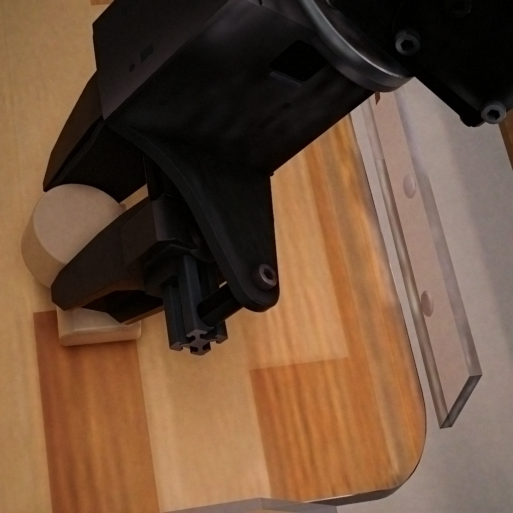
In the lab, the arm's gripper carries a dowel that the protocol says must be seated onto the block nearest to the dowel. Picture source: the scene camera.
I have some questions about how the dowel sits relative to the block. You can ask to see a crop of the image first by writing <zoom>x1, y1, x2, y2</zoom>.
<zoom>0, 150, 220, 370</zoom>
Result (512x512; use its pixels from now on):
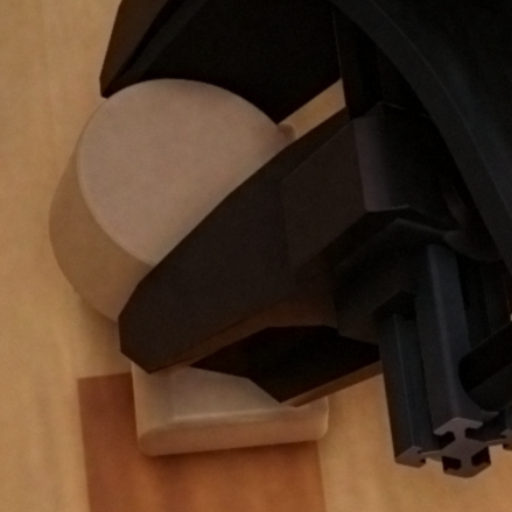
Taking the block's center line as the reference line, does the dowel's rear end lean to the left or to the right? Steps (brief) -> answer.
Leading end at x=161, y=238
10 mm back along its center line: x=184, y=195
If it were straight, that would be at x=157, y=201
The difference has a component of 26.6 px to the right
At about 8.83 px/mm, that's 26.6 / 8.83 = 3.0 mm
Its rear end leans asin(3.0 / 10) = 17° that way, so its leading end points to the left
Answer: right
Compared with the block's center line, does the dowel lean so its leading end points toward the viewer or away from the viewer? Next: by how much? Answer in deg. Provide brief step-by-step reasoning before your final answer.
Leading end at x=161, y=238
10 mm back along its center line: x=184, y=195
If it were straight, that would be at x=157, y=201
The difference has a component of 6.4 px away from the viewer
At about 7.79 px/mm, that's 6.4 / 7.79 = 0.8 mm
Its rear end leans asin(0.8 / 10) = 5° that way, so its leading end points toward the viewer
Answer: 5 degrees toward
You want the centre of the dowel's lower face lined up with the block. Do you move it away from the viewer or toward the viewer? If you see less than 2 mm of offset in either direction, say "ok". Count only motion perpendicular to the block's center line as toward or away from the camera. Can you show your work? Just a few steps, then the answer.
Leading end at x=161, y=238, block at x=224, y=268
Gap along the axis ≈ 10.2 mm
Pushed straight on, it lands at x=164, y=274
Its miss has a component of 2.7 px toward the viewer
Scale that way ≈ 7.42 px/mm
Offset = 2.7 / 7.42 = 0.4 mm
Answer: ok
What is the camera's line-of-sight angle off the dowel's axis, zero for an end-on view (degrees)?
34
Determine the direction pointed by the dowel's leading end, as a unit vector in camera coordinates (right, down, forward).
[-0.40, 0.50, 0.77]
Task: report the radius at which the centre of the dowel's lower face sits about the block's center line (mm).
7.3
